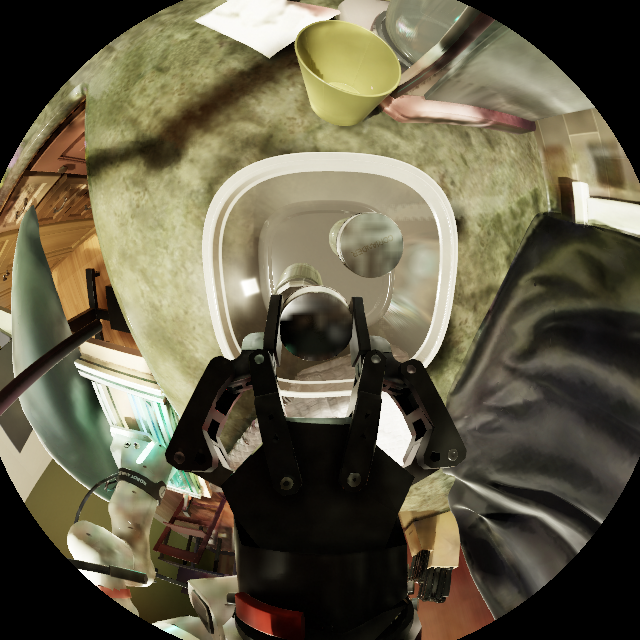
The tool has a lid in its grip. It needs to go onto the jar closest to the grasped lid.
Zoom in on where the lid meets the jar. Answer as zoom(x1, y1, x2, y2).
zoom(250, 230, 400, 380)
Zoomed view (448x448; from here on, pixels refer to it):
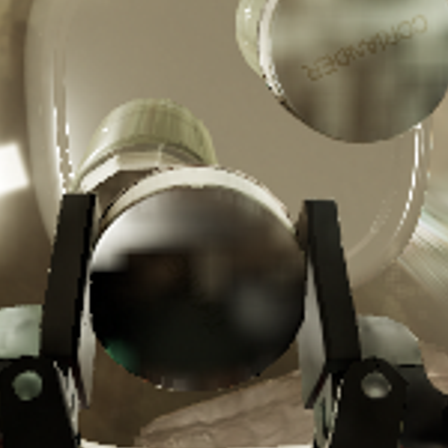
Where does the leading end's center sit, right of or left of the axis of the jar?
right
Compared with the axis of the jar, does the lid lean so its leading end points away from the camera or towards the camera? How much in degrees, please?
2 degrees away
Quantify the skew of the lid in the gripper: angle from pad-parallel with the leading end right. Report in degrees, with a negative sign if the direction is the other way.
+1
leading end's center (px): [195, 268]
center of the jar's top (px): [144, 241]
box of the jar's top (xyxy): [62, 161, 224, 314]
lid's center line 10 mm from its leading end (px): [196, 286]
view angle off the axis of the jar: 20 degrees
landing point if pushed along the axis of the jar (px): [192, 240]
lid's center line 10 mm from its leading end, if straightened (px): [197, 288]
